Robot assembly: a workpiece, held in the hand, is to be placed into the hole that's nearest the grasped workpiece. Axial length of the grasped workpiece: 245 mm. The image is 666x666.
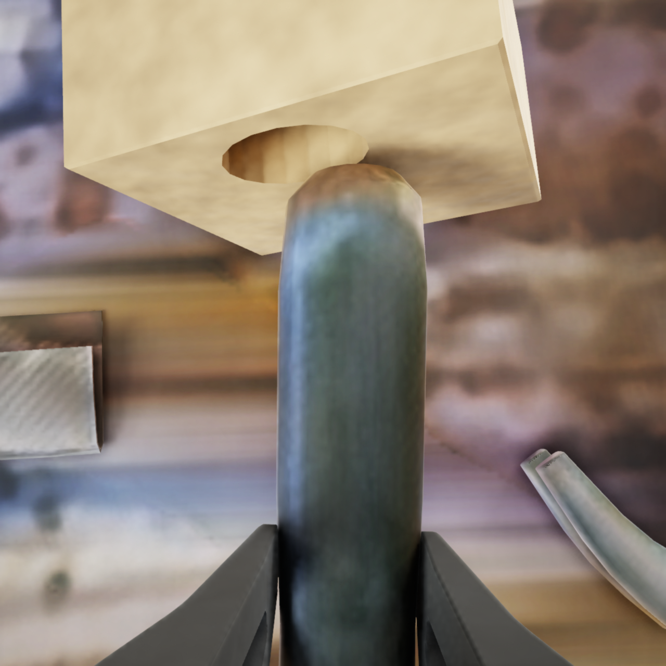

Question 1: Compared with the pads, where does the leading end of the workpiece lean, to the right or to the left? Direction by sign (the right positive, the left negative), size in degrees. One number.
-1
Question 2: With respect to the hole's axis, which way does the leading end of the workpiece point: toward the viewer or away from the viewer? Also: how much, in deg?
1 degree away
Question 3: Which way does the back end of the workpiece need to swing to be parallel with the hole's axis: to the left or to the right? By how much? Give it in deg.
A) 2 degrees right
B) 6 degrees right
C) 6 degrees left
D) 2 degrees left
B
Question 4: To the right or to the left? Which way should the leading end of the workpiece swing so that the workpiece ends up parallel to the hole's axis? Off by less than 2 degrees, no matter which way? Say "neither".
Left
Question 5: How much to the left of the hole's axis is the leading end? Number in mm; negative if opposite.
-11.2
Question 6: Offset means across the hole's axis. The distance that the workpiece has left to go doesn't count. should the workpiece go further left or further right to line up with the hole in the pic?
further left
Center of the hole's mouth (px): (294, 157)
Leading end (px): (353, 181)
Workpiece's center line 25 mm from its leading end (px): (351, 306)
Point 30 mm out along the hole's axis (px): (305, 306)
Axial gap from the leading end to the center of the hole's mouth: 5.9 mm
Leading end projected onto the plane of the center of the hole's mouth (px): (351, 153)
